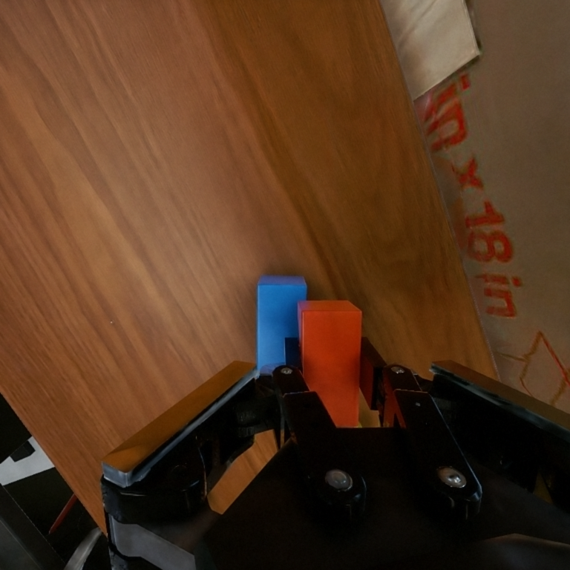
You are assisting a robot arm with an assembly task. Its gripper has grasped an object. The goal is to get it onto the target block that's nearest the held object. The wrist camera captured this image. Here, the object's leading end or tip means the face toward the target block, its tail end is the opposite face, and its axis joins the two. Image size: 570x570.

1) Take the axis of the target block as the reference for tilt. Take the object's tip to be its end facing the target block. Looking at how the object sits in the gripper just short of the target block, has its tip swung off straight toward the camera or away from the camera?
Its tip has swung 5.7° away from the camera.

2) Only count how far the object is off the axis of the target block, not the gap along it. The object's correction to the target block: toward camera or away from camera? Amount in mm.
Toward camera, 11.9 mm.

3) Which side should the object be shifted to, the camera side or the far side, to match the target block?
The camera side, 11.9 mm.

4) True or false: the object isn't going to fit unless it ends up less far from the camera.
True

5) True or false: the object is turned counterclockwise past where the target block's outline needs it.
True

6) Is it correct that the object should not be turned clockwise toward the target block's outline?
No

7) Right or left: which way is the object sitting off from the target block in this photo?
right

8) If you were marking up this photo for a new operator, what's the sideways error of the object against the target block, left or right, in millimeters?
Right, 22.8 mm
